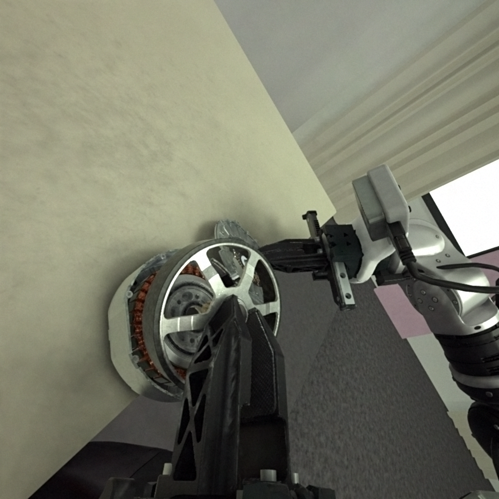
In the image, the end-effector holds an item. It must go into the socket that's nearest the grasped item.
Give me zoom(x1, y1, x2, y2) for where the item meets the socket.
zoom(150, 270, 250, 370)
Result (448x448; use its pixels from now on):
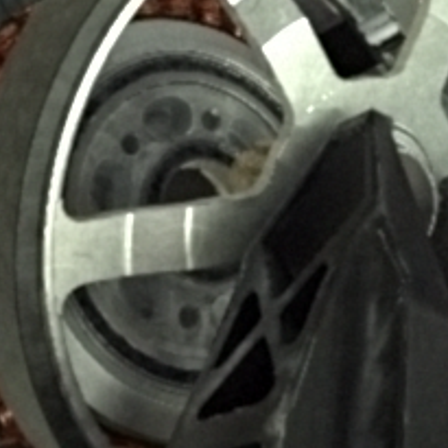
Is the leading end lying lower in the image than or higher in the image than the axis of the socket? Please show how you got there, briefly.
Leading end at (248, 173), socket at (208, 211)
Gap along the axis ≈ 11.0 mm
Pushed straight in, it lands at (203, 193)
Its miss has a component of 18.7 px toward the top of the picture
Scale that way ≈ 6.95 px/mm
Offset = 18.7 / 6.95 = 2.7 mm
=> Higher
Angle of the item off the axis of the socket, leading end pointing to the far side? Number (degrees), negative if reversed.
12
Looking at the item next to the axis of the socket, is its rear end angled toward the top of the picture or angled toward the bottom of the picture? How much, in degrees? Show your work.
Leading end at (248, 173)
10 mm back along its center line: (287, 183)
If it were straight, that would be at (292, 154)
The difference has a component of 24.9 px toward the bottom of the picture
At about 7.52 px/mm, that's 24.9 / 7.52 = 3.3 mm
Its rear end leans asin(3.3 / 10) = 19° that way, so its leading end points toward the top of the picture
=> 19° down
